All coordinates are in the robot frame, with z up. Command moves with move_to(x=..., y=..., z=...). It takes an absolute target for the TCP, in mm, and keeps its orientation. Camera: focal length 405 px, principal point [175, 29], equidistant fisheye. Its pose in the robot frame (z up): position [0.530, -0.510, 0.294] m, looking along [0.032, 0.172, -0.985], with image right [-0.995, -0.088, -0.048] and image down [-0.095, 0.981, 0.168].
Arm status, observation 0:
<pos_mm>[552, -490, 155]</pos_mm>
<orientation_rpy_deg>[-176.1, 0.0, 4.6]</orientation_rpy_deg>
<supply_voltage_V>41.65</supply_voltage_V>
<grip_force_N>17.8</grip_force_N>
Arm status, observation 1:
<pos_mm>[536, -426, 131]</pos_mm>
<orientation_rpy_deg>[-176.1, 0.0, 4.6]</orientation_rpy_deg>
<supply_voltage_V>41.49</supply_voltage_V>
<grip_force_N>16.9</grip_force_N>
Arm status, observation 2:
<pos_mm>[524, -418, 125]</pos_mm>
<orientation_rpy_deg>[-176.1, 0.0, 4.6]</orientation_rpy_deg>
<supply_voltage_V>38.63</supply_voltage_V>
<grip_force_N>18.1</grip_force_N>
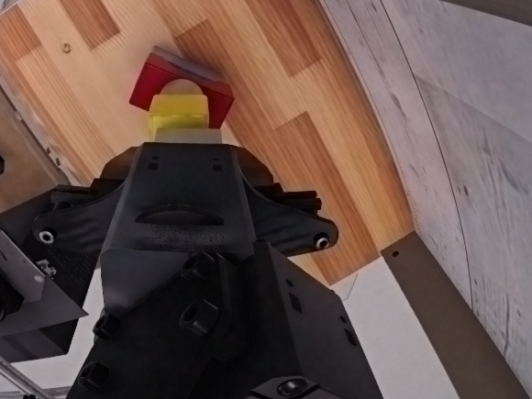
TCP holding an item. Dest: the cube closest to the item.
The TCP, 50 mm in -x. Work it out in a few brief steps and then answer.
Now at [524, -418, 125]
Move by [-50, 0, 0]
x: 524 - 50 = 474
y: -418 + 0 = -418
z: 125 + 0 = 125
So: move_to(x=474, y=-418, z=125)
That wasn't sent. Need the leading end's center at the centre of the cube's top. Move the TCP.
move_to(x=529, y=-421, z=122)
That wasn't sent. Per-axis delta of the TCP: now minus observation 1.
[-12, 8, -6]
